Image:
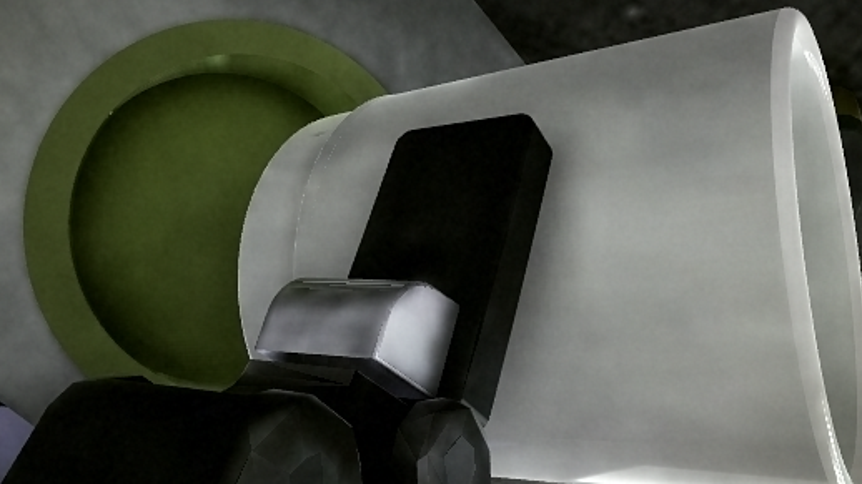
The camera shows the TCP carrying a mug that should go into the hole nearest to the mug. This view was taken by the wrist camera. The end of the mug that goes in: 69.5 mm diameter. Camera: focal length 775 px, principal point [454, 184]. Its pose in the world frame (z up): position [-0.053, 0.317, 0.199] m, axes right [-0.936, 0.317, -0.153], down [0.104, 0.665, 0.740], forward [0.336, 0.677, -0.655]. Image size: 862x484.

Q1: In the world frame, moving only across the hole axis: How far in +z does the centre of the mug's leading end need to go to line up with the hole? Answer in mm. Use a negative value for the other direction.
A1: -3

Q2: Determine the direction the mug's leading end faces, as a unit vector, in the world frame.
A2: [0.98, 0.16, -0.12]

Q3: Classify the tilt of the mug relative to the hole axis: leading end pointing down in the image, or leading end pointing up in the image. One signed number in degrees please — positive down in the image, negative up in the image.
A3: +3

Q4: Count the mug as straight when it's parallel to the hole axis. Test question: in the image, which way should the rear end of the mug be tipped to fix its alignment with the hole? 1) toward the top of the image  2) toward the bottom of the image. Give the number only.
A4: 2

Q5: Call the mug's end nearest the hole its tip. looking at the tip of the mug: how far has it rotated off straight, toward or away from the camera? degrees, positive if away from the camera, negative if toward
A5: -27°

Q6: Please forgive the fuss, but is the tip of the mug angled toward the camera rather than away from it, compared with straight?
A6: Yes

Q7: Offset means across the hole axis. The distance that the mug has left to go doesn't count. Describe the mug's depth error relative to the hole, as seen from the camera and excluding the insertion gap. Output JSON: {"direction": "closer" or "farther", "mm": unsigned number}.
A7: {"direction": "farther", "mm": 16}

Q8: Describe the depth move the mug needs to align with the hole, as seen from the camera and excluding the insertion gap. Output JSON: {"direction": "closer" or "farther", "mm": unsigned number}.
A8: {"direction": "closer", "mm": 16}
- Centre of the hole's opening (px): [257, 221]
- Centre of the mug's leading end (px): [359, 280]
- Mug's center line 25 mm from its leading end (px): [466, 273]
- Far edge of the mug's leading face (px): [448, 277]
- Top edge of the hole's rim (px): [256, 54]
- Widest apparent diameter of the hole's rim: 342 px
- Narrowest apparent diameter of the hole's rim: 337 px
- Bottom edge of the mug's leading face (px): [369, 450]
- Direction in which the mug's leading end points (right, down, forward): [-0.85, 0.12, 0.52]
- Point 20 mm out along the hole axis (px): [289, 217]
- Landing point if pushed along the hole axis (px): [328, 278]
